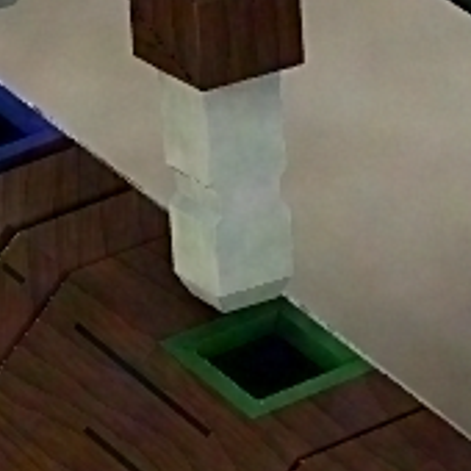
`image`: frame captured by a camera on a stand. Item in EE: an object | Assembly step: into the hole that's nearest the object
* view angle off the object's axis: 67°
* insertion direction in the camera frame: [-0.03, 0.82, 0.57]
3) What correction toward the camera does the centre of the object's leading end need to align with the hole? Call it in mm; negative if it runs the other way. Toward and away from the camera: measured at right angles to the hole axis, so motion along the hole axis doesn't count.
+7.9
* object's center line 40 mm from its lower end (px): (215, 17)
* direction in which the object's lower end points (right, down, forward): [0.07, 0.92, 0.40]
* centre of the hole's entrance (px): (267, 355)
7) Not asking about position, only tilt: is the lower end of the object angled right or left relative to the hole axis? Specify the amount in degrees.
right, 7°
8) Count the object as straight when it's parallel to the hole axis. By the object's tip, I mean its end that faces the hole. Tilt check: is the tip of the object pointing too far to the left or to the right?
right
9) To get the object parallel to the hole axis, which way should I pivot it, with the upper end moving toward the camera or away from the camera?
toward
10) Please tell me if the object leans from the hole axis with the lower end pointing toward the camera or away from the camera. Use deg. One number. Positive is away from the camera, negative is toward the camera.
-11
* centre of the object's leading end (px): (235, 296)
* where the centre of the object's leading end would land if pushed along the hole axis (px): (234, 319)
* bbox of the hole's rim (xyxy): [193, 313, 341, 397]
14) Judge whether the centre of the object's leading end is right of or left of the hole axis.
left
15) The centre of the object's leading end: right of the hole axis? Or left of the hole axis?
left
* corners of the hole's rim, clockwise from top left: (193, 346), (276, 313), (341, 363), (257, 397)
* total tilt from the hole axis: 13°
